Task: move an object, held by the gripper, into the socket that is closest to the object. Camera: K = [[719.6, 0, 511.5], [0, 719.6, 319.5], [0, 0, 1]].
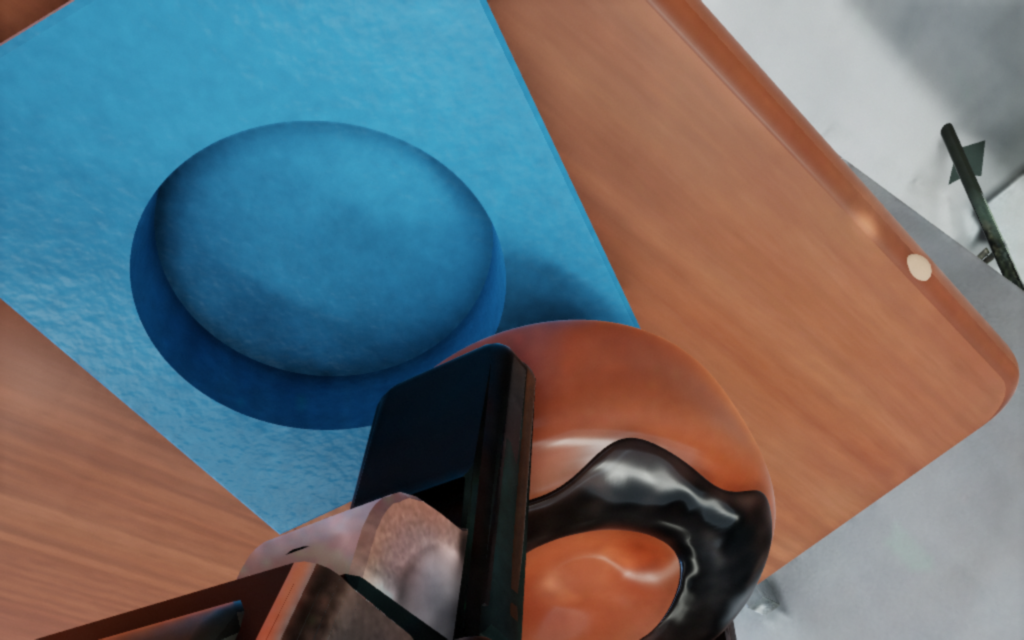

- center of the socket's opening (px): (328, 297)
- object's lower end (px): (552, 461)
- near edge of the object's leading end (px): (549, 315)
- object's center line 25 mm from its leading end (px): (586, 591)
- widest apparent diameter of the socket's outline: 377 px
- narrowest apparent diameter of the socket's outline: 307 px
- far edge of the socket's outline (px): (357, 427)
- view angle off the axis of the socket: 33°
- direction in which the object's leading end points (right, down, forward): [-0.14, -0.55, 0.82]
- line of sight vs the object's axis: 46°
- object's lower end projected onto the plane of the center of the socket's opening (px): (525, 368)

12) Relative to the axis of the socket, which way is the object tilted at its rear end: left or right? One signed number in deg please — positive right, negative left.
-1

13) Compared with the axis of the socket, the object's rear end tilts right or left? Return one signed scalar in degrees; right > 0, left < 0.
-1

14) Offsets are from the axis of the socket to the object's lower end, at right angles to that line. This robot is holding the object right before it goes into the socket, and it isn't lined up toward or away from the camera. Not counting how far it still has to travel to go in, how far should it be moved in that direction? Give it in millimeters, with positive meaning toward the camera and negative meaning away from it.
+21.6 mm

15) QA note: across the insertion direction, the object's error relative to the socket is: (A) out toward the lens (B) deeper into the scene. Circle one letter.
B

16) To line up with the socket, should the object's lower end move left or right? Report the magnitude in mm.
left, 33.4 mm

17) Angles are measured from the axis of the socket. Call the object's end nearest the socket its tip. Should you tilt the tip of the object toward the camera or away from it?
toward

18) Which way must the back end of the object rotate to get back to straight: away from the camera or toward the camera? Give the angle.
Away from the camera, 2°
